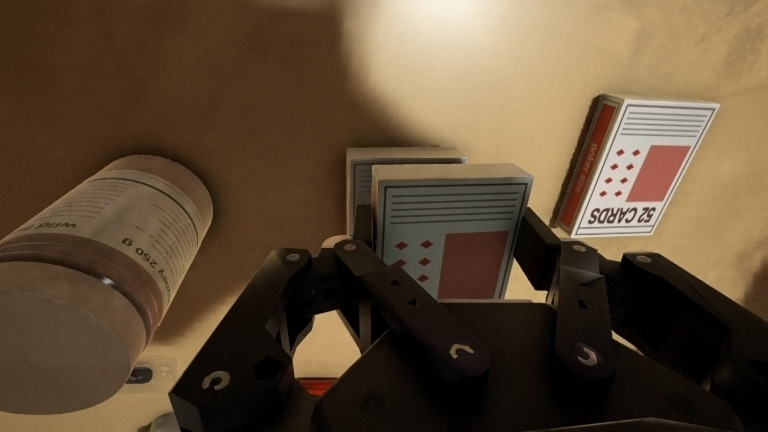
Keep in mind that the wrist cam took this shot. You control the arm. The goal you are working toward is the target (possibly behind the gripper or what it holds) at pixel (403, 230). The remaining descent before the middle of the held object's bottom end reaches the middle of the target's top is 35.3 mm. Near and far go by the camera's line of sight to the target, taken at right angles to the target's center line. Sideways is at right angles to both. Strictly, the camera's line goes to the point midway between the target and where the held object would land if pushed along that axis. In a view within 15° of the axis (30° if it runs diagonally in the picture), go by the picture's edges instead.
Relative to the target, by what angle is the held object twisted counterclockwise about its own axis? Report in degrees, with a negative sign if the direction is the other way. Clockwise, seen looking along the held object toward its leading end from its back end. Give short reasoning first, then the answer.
Across its leading end, its midline runs from (369, 253) to (496, 246)
Matched to the target, that would run from (369, 253) to (495, 246)
So it's rolled about 0°
=> 0
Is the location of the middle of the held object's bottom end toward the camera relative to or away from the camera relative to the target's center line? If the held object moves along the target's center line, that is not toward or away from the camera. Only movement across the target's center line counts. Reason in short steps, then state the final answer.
Leading end at (434, 250), target at (403, 230)
Gap along the axis ≈ 35.3 mm
Pushed straight on, it lands at (417, 215)
Its miss has a component of 7.7 px toward the camera
Scale that way ≈ 1.41 px/mm
Offset = 7.7 / 1.41 = 5.5 mm
=> toward
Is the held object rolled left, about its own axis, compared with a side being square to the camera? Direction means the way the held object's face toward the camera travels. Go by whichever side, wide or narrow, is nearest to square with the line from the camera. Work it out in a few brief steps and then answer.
Across its leading end, its midline runs from (369, 253) to (496, 246)
Square to the camera, that would run from (377, 279) to (494, 219)
So it's rolled about 29° right
=> no
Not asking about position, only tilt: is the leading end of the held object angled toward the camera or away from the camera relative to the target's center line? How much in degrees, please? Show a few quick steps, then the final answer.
If it were straight, the held object would be seen about 39° from end-on
It's seen about 37° from end-on
Its back end leans 39 - 37 = 2° toward the camera, so its leading end points away from the camera
=> away, 2°
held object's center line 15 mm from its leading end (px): (443, 267)
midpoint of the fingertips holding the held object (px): (439, 220)
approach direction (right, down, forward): [-0.17, -0.49, 0.86]
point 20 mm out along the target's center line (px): (411, 249)
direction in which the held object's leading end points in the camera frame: [-0.15, -0.45, 0.88]
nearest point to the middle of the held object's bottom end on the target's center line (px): (418, 266)
